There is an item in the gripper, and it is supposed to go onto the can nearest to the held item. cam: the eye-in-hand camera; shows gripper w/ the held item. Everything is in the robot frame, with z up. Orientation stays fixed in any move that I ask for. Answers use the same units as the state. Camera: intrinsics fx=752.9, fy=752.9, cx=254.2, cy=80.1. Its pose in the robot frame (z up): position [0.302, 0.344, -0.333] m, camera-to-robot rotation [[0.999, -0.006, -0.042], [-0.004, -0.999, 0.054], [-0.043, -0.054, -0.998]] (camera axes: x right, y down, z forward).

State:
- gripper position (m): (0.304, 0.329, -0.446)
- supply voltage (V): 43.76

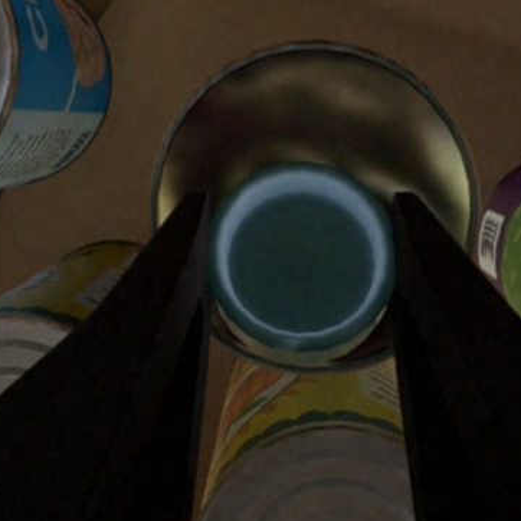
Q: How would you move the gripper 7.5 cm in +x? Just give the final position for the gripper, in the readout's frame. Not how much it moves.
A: (0.379, 0.329, -0.446)
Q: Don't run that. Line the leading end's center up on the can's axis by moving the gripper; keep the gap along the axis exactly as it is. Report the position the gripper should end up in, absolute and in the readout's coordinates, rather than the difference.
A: (0.306, 0.338, -0.446)
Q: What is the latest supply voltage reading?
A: 43.76 V
